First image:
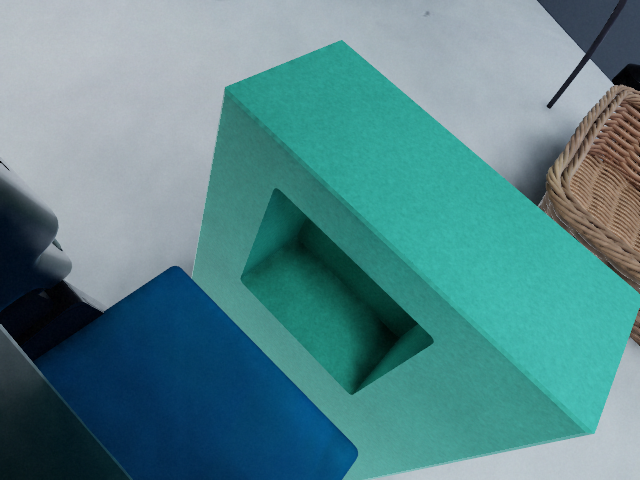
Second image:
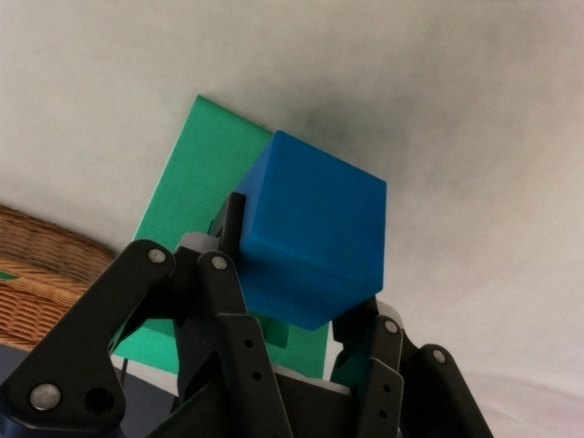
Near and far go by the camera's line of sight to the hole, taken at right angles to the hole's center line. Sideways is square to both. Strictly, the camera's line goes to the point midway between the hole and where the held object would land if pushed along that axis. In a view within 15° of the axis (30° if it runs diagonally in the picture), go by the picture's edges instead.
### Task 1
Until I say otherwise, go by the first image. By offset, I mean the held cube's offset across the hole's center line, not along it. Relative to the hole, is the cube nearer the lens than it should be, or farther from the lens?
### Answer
Nearer
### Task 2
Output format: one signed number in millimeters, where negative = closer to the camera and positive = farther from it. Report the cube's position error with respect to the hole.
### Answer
-5.4
